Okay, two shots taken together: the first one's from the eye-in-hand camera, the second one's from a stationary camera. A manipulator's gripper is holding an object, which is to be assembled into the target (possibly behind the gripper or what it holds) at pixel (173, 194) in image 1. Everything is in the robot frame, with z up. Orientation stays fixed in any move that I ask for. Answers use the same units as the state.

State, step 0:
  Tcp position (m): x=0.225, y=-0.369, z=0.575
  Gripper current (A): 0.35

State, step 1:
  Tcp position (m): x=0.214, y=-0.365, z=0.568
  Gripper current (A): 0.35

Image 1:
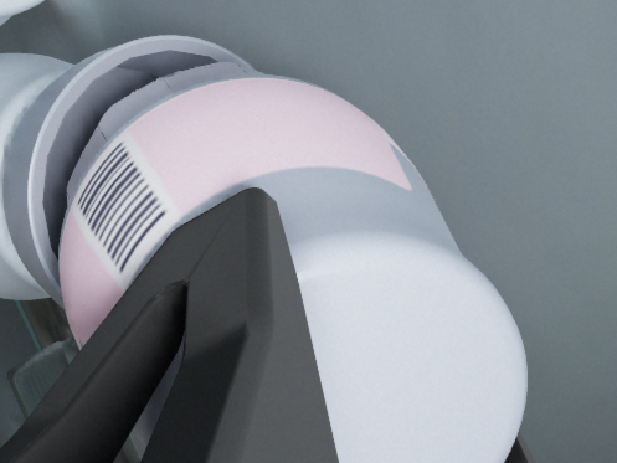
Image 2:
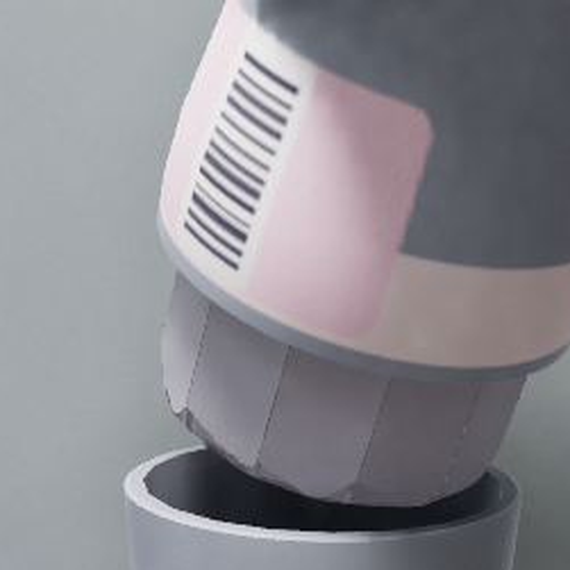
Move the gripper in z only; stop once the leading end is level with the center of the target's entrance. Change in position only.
x=0.000, y=0.000, z=-0.011

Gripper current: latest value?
0.35 A
